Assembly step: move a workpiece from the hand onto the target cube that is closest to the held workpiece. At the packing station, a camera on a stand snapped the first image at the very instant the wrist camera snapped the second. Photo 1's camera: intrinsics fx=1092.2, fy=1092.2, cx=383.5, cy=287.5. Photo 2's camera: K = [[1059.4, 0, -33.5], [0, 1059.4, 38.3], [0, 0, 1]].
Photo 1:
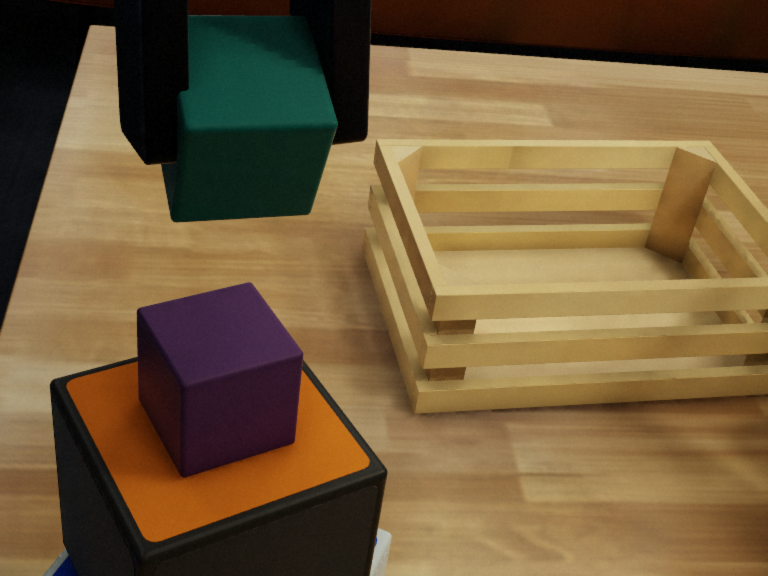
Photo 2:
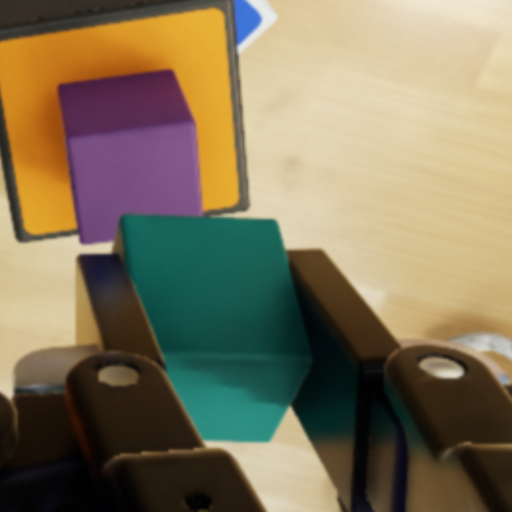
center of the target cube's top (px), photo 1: (219, 329)
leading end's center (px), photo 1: (230, 165)
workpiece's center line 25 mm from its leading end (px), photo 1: (249, 68)
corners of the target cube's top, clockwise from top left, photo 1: (134, 306), (251, 278), (306, 352), (182, 386)
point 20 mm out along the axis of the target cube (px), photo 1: (222, 245)
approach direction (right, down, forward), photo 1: [-0.12, 0.79, 0.60]
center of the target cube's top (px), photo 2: (136, 186)
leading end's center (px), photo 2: (183, 260)
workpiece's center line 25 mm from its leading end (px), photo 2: (209, 401)
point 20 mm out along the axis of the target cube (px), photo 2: (152, 244)
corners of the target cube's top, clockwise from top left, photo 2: (65, 138), (197, 120), (205, 232), (79, 248)
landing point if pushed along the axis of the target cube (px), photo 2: (151, 160)
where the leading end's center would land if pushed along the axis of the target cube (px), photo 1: (224, 309)
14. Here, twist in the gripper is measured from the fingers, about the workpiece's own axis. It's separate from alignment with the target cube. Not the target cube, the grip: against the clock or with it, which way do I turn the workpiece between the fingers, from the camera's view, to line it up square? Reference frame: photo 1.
against
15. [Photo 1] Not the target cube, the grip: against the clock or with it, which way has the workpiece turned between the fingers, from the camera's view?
with
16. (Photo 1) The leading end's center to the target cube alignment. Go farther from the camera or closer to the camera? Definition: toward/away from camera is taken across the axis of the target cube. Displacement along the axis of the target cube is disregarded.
closer
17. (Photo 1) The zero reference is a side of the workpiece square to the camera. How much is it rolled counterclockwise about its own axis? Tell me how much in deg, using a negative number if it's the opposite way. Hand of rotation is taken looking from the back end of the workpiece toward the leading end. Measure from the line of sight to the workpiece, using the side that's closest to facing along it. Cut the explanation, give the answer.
19
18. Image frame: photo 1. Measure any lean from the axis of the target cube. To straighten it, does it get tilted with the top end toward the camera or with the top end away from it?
Top away
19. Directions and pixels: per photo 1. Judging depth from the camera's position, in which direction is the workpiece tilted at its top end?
Toward the camera's position
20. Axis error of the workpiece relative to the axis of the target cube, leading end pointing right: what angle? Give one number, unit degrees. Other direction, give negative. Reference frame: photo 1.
-6
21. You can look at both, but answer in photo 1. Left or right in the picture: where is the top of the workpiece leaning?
Right
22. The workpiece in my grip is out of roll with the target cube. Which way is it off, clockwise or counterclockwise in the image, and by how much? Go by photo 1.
Clockwise, by 12°.
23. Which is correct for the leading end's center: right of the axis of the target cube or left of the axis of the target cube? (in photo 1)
right
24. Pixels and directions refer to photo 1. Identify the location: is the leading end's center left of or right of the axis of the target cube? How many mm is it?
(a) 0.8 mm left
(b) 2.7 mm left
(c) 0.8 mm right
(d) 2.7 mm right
c
